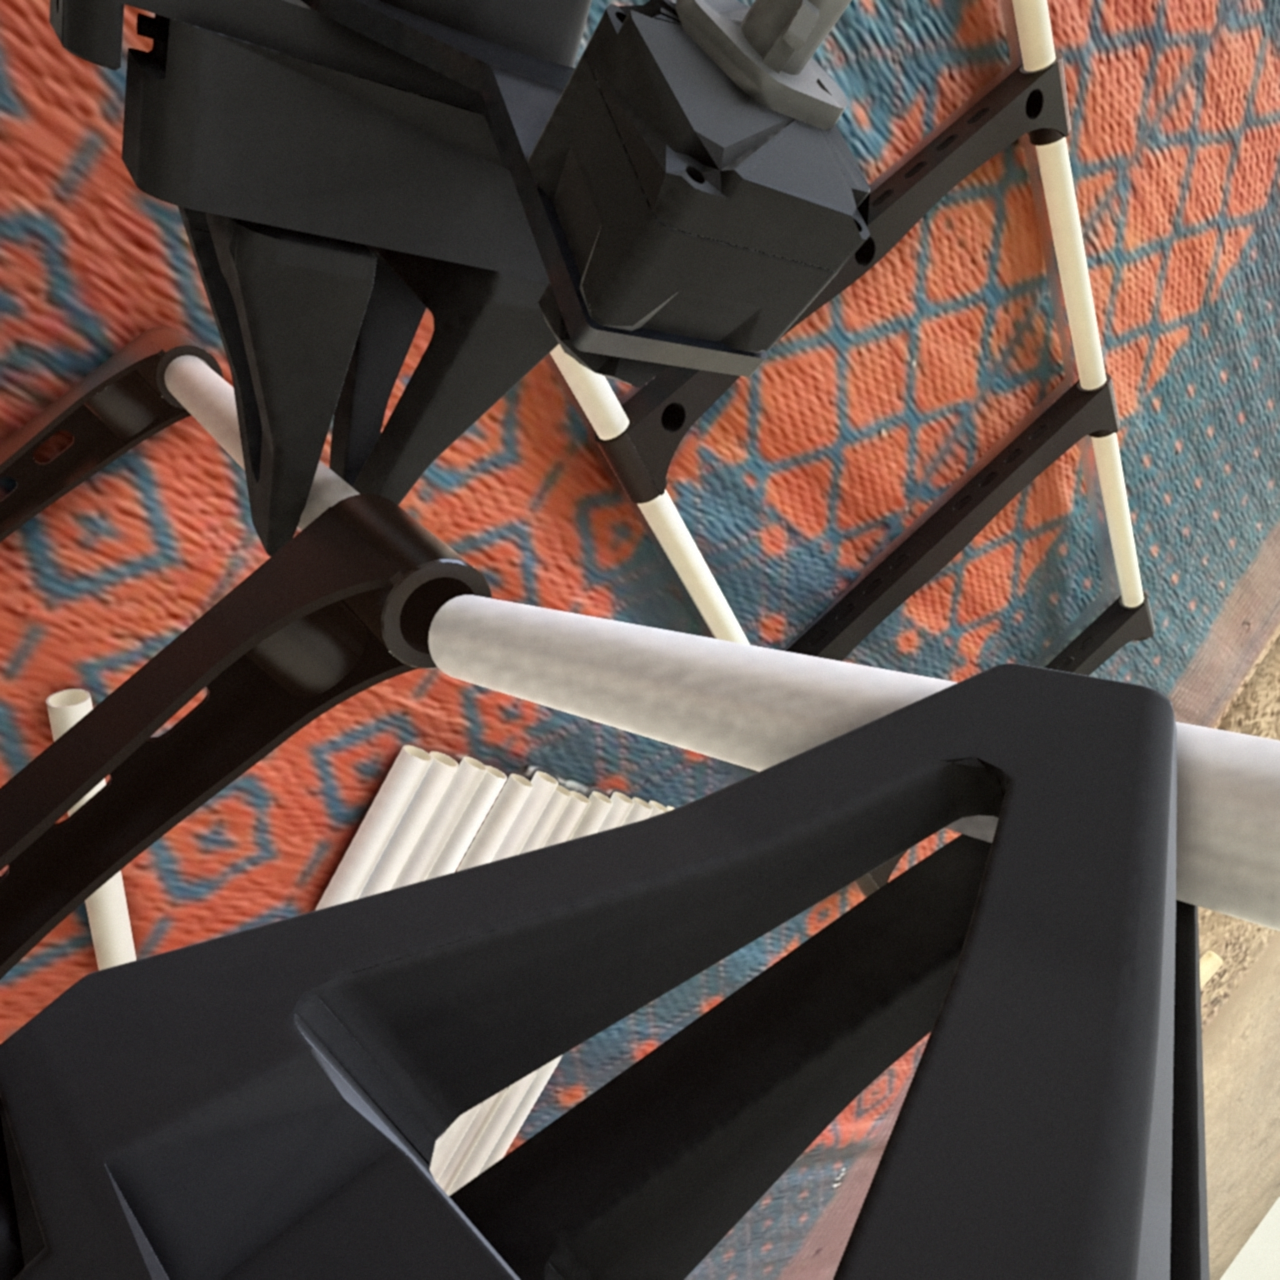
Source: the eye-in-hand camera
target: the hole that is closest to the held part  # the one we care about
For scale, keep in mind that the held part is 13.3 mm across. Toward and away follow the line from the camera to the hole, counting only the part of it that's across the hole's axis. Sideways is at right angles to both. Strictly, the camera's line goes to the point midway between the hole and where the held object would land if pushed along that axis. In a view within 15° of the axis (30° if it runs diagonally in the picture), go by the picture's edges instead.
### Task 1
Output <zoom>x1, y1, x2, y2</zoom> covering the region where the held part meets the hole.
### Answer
<zoom>390, 500, 740, 850</zoom>
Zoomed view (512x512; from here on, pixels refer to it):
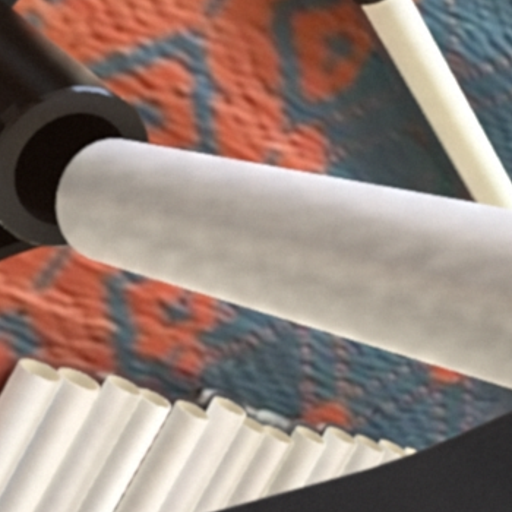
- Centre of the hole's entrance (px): [72, 169]
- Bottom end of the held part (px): [111, 200]
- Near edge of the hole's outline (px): [32, 133]
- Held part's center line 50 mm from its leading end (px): [431, 278]
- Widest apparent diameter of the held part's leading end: 124 px
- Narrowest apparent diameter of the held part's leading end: 105 px
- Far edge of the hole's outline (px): [109, 203]
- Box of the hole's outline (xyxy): [14, 112, 126, 224]
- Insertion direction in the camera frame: [-0.56, -0.40, 0.73]
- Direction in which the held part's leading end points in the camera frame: [-0.66, -0.13, 0.74]
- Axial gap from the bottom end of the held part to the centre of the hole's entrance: 7 mm
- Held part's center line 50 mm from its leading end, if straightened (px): [372, 439]
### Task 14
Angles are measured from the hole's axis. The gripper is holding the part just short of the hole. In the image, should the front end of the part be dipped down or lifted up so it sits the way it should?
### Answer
up
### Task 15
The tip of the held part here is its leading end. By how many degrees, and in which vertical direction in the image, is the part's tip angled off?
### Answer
15° down
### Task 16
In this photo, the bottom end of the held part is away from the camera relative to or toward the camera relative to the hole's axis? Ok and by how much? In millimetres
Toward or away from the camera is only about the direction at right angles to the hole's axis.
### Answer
Away, 2 mm
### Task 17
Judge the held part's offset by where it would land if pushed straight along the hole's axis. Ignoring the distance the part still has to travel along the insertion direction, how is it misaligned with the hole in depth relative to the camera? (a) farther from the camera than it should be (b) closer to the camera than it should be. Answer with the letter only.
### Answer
a
